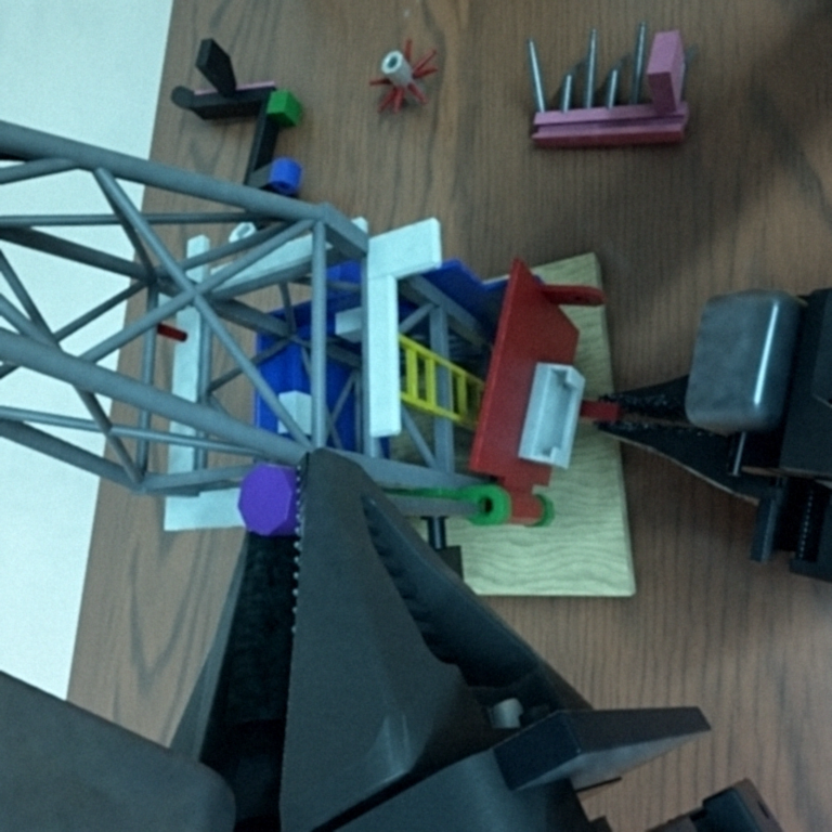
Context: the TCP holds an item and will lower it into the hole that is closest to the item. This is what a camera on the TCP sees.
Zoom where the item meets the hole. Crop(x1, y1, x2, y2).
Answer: crop(420, 460, 530, 570)
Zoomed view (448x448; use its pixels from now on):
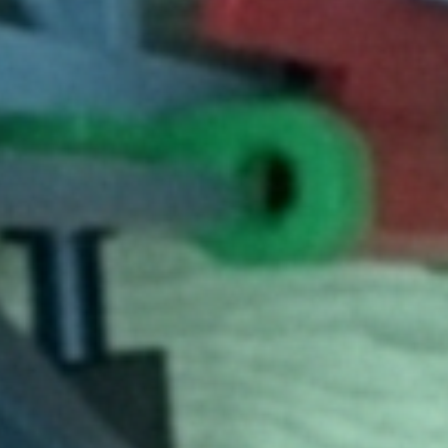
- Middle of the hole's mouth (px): [257, 184]
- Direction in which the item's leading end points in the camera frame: [0.48, 0.15, 0.87]
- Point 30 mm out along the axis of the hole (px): [124, 169]
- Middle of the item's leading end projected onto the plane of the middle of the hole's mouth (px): [238, 199]
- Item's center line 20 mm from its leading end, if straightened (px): [142, 190]
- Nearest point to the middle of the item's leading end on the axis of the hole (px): [249, 183]
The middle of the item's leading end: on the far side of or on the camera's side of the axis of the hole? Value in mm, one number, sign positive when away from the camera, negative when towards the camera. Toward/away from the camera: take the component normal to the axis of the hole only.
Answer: 1.9
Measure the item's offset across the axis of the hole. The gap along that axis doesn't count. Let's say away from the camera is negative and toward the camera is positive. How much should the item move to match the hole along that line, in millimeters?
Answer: +1.9 mm
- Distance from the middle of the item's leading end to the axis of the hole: 2.5 mm
